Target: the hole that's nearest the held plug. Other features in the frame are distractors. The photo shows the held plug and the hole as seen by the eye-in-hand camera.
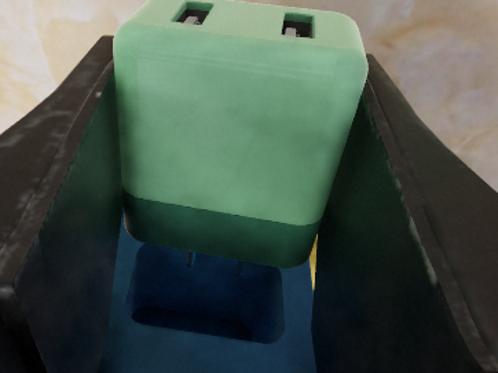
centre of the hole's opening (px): (207, 288)
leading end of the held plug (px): (214, 267)
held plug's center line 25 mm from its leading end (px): (224, 190)
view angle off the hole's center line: 35°
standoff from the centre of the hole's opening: 9.8 mm
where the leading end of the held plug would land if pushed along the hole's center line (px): (208, 288)
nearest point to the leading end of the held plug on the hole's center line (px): (214, 267)

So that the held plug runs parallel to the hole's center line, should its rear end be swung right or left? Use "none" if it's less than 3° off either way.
right

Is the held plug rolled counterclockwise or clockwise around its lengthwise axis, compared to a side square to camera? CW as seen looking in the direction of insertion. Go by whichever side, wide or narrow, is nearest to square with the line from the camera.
clockwise

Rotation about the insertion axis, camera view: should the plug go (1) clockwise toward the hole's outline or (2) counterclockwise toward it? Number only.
2

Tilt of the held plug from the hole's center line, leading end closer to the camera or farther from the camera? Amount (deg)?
5° closer
